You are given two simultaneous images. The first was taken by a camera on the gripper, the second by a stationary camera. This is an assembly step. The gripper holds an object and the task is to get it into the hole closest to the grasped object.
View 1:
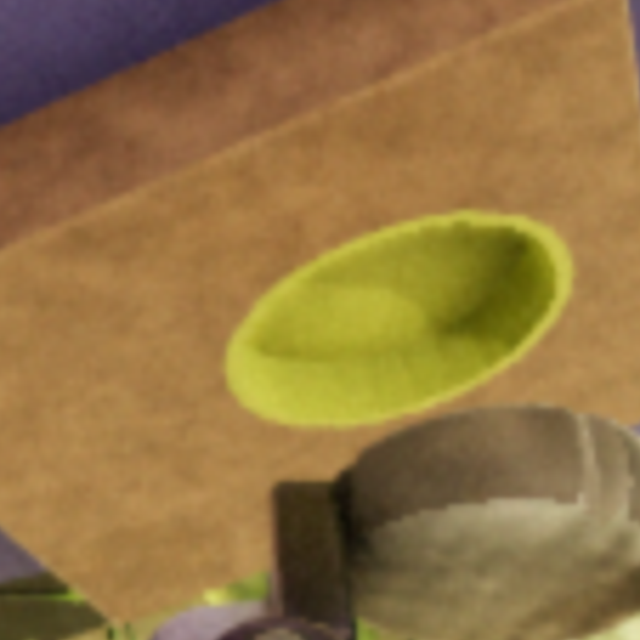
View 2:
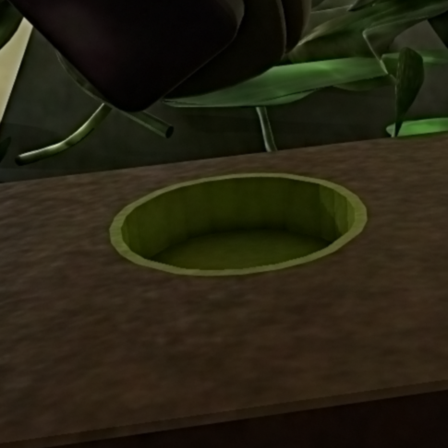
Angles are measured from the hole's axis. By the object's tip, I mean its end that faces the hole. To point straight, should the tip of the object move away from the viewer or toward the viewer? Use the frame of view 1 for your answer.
toward

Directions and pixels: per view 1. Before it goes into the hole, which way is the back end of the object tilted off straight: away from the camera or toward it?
The back end is tilted 8° toward the camera.

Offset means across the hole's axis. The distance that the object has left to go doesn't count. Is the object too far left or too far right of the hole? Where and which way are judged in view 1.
right

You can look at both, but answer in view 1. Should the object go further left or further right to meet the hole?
left

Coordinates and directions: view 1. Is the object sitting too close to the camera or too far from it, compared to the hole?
Too close

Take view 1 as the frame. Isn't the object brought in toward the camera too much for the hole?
Yes

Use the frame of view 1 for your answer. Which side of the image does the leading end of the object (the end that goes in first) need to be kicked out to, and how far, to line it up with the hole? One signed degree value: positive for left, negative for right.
12°

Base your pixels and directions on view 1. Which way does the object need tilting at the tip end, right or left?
Left
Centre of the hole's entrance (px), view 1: (400, 329)
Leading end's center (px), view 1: (490, 479)
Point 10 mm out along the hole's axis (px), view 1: (423, 391)
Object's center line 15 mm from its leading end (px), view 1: (501, 589)
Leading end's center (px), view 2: (199, 48)
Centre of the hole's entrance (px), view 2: (237, 218)
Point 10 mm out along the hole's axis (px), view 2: (232, 158)
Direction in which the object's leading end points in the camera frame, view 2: [0.17, 0.77, 0.62]
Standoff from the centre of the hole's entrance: 26.6 mm
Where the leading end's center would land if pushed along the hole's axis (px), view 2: (215, 213)
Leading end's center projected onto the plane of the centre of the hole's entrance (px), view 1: (422, 304)

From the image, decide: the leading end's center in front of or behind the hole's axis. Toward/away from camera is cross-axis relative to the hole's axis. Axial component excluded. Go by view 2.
Behind

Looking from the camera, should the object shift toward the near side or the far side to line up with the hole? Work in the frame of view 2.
Near side

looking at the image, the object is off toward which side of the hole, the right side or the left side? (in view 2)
the left side

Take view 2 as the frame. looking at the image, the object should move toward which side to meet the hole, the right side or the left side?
the right side
